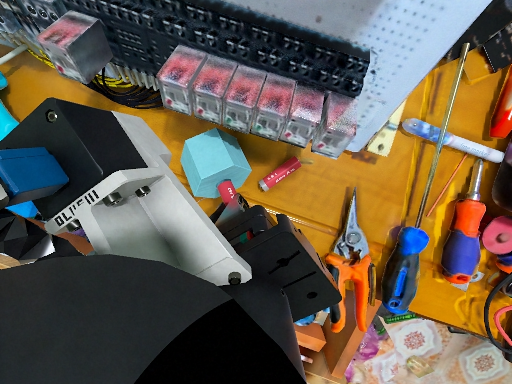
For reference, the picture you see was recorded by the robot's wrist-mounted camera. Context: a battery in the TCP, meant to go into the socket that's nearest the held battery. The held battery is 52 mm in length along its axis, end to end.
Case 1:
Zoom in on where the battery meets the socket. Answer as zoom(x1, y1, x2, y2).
zoom(170, 120, 270, 220)
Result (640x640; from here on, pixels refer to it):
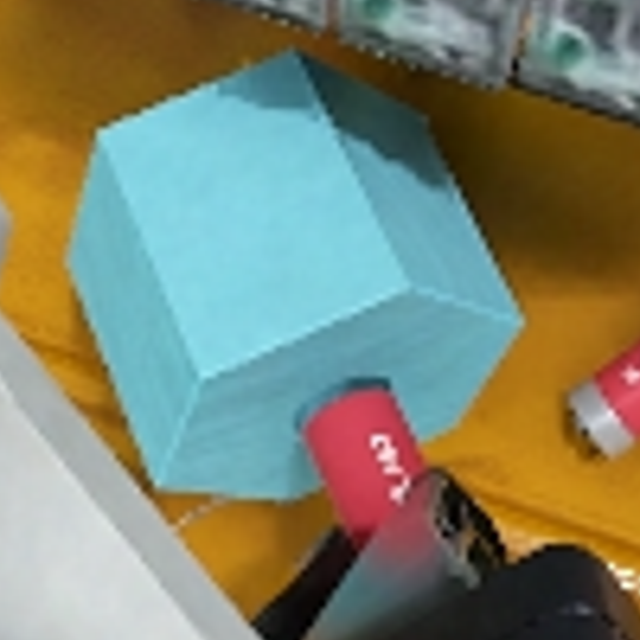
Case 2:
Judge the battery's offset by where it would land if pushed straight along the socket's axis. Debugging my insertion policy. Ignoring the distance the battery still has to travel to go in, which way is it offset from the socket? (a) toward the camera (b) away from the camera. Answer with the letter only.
a
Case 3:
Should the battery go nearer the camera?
No
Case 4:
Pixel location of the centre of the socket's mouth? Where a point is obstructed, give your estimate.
(343, 406)
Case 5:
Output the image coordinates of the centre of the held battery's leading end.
(346, 411)
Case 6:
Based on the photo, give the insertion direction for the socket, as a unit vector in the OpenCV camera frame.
[-0.42, -0.84, 0.33]
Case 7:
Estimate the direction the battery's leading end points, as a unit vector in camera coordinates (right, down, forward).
[-0.43, -0.85, 0.31]
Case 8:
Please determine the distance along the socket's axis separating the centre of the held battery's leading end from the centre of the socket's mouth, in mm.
5.3
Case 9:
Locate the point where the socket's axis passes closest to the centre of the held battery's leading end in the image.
(356, 435)
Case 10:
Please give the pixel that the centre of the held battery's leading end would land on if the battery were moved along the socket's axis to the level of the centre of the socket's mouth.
(332, 381)
